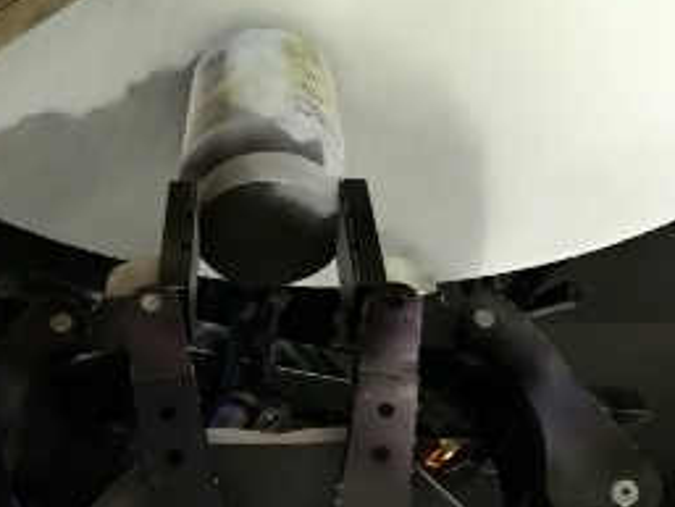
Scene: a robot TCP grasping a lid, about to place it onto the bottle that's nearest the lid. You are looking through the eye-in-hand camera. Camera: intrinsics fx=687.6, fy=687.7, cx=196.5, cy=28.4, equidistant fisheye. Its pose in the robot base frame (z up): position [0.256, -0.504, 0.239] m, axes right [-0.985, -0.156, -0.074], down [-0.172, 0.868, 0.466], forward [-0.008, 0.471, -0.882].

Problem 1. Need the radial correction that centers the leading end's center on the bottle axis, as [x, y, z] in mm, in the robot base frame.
[-3.4, 21.9, 0.0]
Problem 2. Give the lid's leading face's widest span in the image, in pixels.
147
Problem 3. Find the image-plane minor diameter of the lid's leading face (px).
107
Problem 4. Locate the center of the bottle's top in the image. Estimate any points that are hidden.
(263, 250)
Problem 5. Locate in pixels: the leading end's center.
(268, 208)
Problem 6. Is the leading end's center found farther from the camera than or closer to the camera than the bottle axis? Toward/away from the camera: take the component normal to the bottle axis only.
closer
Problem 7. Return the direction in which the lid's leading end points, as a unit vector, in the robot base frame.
[0.01, 0.00, -1.00]
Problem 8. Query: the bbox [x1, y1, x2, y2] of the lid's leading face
[194, 151, 342, 258]
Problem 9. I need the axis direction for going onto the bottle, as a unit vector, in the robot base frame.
[0.00, 0.00, -1.00]
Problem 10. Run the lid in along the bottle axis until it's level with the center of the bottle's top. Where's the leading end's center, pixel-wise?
(268, 195)
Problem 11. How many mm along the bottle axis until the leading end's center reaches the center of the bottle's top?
5.3 mm
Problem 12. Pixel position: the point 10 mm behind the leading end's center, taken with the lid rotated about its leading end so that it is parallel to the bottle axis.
(268, 234)
